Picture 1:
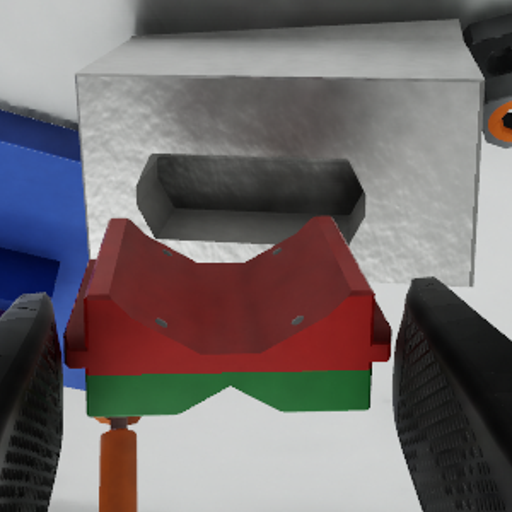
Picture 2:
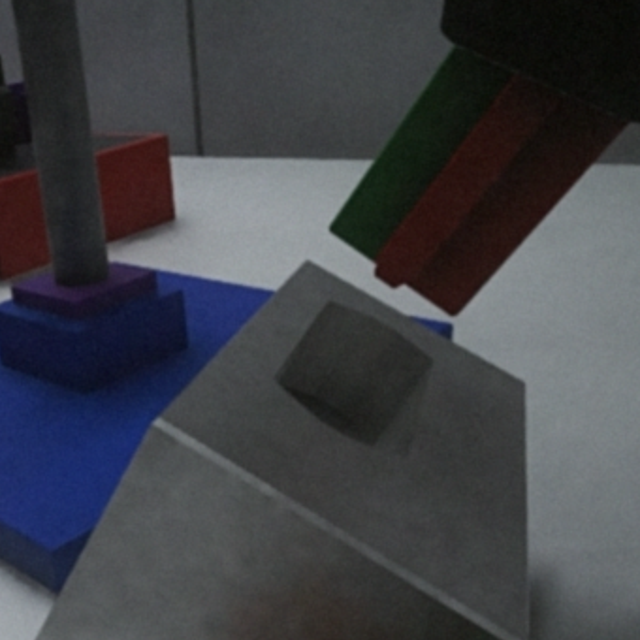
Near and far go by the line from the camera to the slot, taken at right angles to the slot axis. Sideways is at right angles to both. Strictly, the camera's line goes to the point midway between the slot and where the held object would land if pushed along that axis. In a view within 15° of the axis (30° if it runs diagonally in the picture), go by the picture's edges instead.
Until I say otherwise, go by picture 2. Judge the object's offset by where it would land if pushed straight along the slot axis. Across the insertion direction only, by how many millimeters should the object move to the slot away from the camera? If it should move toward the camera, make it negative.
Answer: -2 mm
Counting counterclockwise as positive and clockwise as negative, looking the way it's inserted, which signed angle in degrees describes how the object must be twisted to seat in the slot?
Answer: 2°
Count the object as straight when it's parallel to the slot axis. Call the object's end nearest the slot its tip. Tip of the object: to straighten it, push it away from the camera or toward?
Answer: Toward
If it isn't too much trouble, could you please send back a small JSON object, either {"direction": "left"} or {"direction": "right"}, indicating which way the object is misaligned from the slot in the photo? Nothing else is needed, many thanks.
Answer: {"direction": "left"}
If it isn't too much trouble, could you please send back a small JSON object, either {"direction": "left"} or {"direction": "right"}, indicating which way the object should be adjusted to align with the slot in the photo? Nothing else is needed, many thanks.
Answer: {"direction": "right"}
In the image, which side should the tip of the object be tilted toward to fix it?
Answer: Right
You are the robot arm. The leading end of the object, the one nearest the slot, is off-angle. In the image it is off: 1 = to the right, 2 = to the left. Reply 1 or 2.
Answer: 2
